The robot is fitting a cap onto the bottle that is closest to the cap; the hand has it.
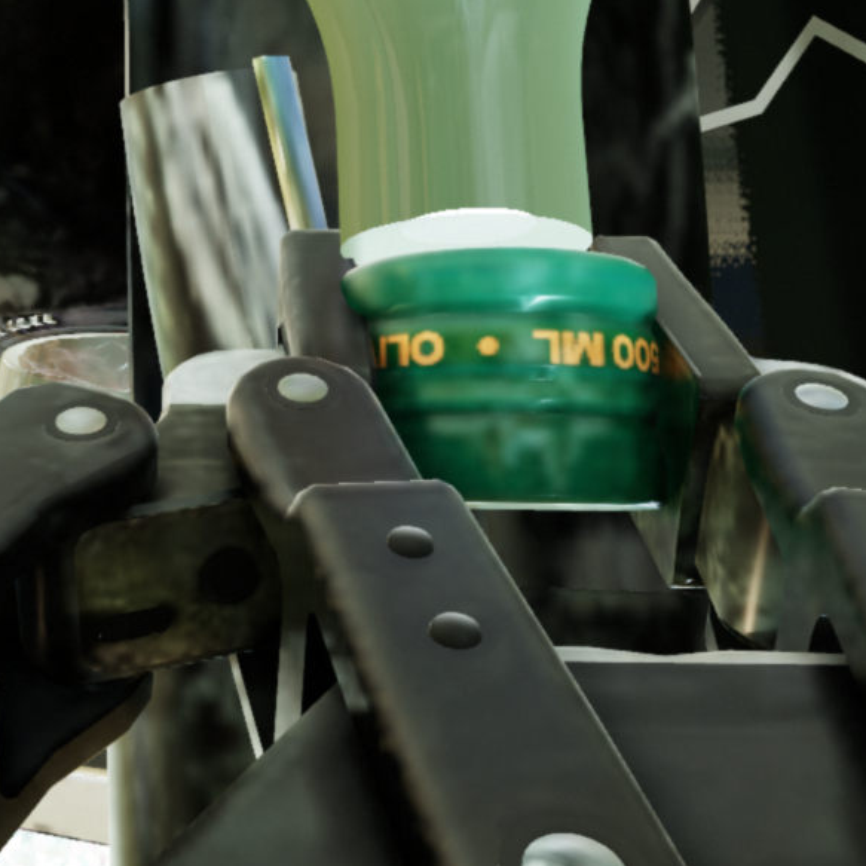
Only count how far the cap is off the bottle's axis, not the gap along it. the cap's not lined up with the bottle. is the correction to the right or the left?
to the left
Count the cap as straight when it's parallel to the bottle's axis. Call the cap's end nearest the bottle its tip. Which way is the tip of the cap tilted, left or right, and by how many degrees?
Right, 2 degrees
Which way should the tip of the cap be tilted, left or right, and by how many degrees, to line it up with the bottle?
Left, 2 degrees
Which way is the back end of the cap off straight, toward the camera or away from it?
Away from the camera, by 4°.
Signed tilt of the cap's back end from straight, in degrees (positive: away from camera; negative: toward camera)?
+4°
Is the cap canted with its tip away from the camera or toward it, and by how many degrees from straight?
Tip toward the camera, 4°
